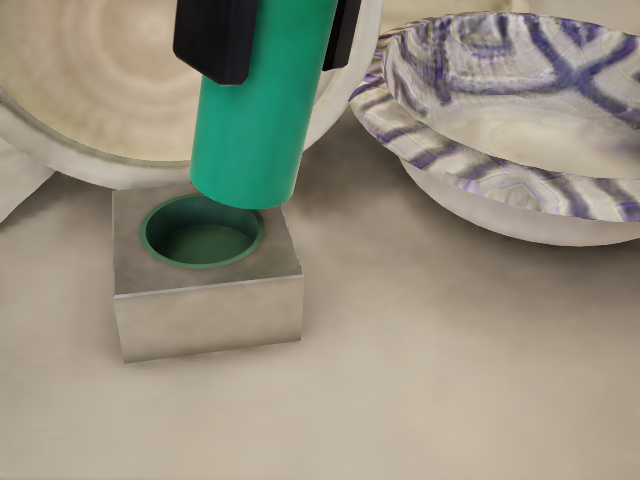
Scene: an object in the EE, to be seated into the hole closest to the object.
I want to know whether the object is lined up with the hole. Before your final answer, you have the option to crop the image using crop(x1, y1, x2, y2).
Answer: crop(10, 30, 380, 400)
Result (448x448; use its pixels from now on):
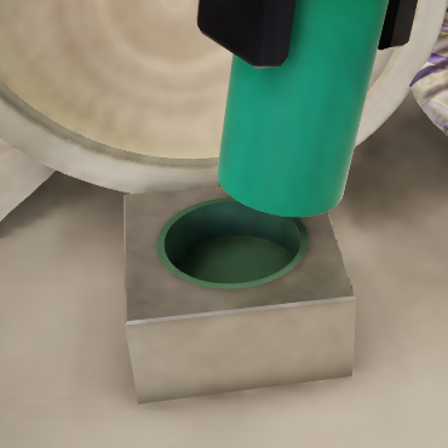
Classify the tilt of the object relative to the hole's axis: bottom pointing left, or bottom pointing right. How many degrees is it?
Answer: 9.9° left
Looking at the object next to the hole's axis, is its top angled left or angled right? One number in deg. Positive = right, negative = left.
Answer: 9.9
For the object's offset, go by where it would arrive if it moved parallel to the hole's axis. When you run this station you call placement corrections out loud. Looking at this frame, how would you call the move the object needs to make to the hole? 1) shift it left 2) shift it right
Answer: 1
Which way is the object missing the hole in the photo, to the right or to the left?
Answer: It's missing it to the right.
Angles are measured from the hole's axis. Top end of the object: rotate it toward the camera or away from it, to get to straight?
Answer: Toward
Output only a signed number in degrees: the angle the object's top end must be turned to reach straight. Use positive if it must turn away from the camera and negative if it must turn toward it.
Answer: -2.4
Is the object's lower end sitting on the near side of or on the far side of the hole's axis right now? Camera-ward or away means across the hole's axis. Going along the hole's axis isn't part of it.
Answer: far side
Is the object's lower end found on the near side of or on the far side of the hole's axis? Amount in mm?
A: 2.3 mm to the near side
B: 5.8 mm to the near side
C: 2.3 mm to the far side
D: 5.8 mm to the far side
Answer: D
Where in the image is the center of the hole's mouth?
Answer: (233, 239)
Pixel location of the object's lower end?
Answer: (280, 182)
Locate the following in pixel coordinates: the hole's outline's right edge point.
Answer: (300, 237)
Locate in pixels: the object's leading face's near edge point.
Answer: (284, 217)
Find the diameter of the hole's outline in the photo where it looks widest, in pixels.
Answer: 137
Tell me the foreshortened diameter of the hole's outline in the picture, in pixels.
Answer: 82
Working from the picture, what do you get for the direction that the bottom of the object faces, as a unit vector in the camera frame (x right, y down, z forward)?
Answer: [-0.22, 0.80, 0.55]
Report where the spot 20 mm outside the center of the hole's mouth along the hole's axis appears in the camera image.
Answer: (229, 167)
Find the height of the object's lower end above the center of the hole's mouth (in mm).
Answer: 11.8
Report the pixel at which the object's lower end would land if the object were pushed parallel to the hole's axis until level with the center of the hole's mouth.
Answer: (281, 223)
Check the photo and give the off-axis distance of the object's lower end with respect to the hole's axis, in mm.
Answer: 12.8
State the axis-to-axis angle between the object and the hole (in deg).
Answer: 10.2
